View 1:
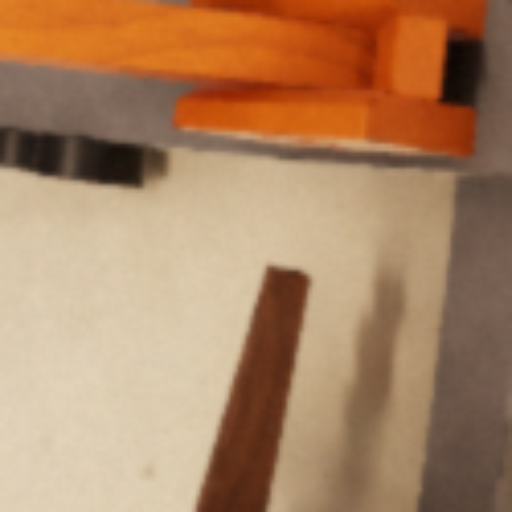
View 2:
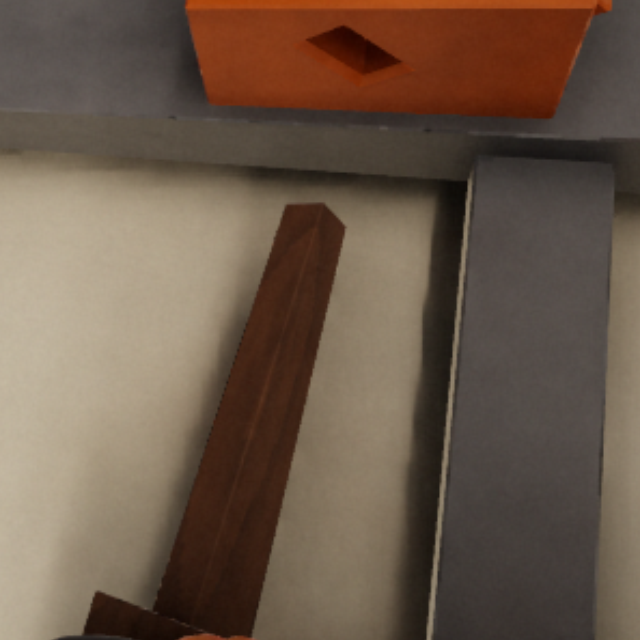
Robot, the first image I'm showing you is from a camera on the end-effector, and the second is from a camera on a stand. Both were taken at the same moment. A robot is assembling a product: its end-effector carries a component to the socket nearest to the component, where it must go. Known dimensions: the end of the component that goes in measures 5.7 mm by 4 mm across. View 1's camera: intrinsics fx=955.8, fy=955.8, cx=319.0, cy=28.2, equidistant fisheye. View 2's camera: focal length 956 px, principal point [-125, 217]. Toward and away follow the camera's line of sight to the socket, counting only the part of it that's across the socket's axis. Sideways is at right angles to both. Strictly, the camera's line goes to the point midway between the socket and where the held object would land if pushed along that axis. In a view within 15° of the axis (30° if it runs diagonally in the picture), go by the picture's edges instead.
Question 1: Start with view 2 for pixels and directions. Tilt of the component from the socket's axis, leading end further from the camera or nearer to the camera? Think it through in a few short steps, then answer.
If it were straight, the component would be seen about 69° from end-on
It's seen about 64° from end-on
Its back end leans 69 - 64 = 5° nearer to the camera, so its leading end points further from the camera
=> further
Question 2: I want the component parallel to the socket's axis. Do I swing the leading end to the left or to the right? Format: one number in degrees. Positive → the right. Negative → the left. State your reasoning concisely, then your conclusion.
Leading end at [316, 213]
30 mm back along its center line: [231, 517]
If it were straight, that would be at [276, 533]
The difference has a component of 45.8 px to the left
At about 12.65 px/mm, that's 45.8 / 12.65 = 3.6 mm
Its back end leans asin(3.6 / 30) = 7° that way, so its leading end points to the right
=> -7
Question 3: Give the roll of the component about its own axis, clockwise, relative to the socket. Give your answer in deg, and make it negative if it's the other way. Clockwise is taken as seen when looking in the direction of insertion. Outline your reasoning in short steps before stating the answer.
Across its leading end, its midline runs from [296, 214] to [336, 213]
Matched to the socket, that would run from [299, 216] to [334, 211]
So it's rolled about 13° clockwise
=> +13
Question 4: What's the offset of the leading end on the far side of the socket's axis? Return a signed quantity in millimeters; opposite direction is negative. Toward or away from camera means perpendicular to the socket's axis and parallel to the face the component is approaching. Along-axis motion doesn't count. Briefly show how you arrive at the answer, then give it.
View 2: leading end at [316, 213], socket at [352, 56]
View 1: leading end at [289, 270], socket at [300, 140]
Let g be the gap along the axis, d the offset away from view 2's camera, and s the offset to the right in view 2
s ≈ -1.5 mm
In view 2 it looks 14.9 mm out along the axis: 0.87 g + 0.5 d = 14.9
In view 1 it looks 0.0 mm across the axis (right is positive): 0.68 d + 0.74 s = 0.0
Solving: g = 16.2 mm, d = 1.6 mm
=> +1.6
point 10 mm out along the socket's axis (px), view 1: [293, 221]
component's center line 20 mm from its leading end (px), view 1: [253, 419]
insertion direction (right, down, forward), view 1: [0.09, -0.98, 0.16]
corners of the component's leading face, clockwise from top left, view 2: [284, 201], [324, 200], [348, 226], [308, 226]
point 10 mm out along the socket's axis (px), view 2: [341, 148]
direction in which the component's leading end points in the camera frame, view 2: [0.38, -0.88, 0.30]
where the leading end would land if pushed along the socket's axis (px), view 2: [335, 63]
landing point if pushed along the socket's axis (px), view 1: [301, 140]
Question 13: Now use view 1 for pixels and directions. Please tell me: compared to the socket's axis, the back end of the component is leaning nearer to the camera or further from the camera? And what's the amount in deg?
1° further
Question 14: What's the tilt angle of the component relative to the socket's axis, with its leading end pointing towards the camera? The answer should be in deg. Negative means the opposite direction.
+1
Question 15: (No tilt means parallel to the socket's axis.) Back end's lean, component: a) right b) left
b
